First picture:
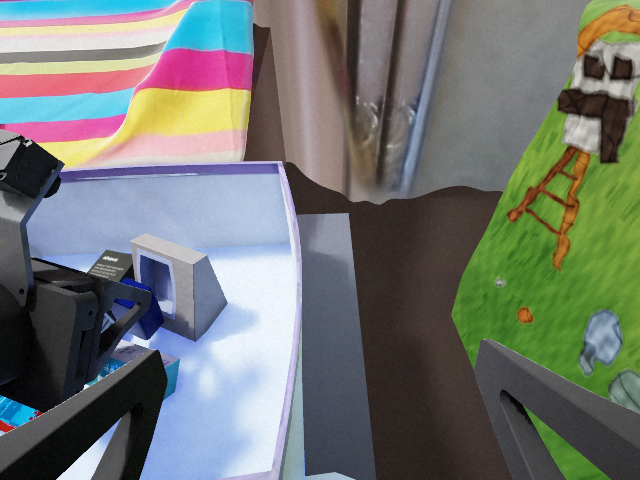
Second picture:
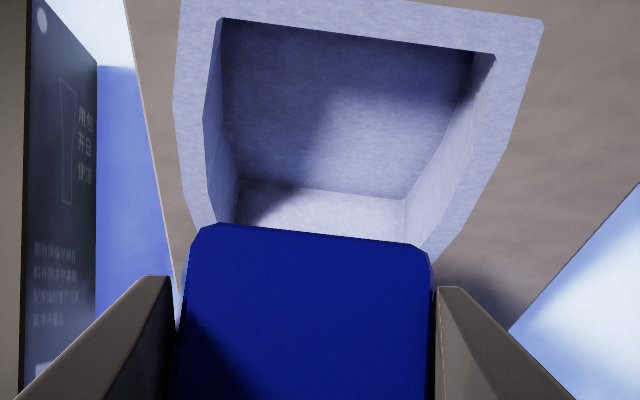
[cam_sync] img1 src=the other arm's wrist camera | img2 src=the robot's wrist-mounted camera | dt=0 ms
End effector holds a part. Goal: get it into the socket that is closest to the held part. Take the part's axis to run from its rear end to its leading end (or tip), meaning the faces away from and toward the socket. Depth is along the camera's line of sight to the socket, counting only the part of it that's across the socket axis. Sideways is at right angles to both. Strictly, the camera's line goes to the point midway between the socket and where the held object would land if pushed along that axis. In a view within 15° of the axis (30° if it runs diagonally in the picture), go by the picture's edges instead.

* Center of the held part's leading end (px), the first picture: (146, 299)
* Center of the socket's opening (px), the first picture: (156, 285)
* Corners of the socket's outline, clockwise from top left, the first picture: (138, 253), (170, 265), (173, 315), (143, 302)
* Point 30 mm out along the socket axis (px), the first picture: (128, 303)
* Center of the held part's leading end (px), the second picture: (298, 267)
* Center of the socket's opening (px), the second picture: (331, 174)
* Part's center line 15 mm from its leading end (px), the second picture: (288, 374)
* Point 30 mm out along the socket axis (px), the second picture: (310, 388)
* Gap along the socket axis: 9 mm
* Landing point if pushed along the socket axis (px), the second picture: (305, 211)
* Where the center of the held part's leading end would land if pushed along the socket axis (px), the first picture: (154, 294)
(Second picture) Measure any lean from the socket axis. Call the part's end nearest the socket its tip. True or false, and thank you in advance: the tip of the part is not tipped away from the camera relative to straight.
True
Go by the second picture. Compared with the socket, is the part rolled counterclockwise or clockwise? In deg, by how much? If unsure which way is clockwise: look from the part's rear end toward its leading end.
Clockwise, 2°
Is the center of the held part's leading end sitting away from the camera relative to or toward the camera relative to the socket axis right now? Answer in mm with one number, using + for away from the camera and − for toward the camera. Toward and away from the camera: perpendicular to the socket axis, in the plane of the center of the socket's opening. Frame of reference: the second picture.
11
